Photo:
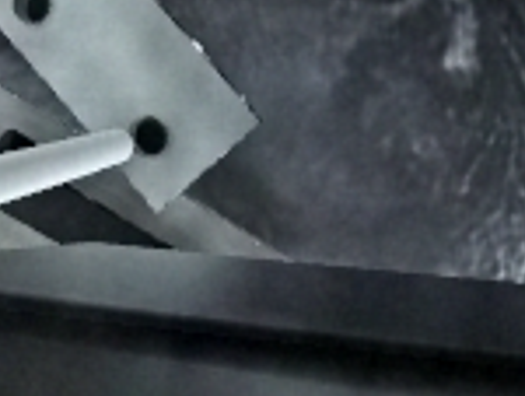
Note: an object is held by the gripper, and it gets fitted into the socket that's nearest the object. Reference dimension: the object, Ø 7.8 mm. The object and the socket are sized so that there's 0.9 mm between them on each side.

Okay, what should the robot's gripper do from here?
Tilt the object's tail end 7 degrees to the right and 2 degrees toward the top of the picture, pivoting on its leading end. Shift the object 6.5 mm to the right and 2.0 mm toward the top of the picture. Then guide it straight in.

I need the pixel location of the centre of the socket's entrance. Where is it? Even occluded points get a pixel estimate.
(147, 136)

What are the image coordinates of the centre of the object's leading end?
(117, 145)

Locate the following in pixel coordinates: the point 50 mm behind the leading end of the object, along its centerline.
(42, 166)

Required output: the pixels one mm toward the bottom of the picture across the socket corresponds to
4.4

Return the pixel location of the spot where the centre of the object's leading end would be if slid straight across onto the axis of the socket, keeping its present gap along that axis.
(145, 137)

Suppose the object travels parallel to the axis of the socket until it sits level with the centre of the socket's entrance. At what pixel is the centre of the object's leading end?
(119, 145)
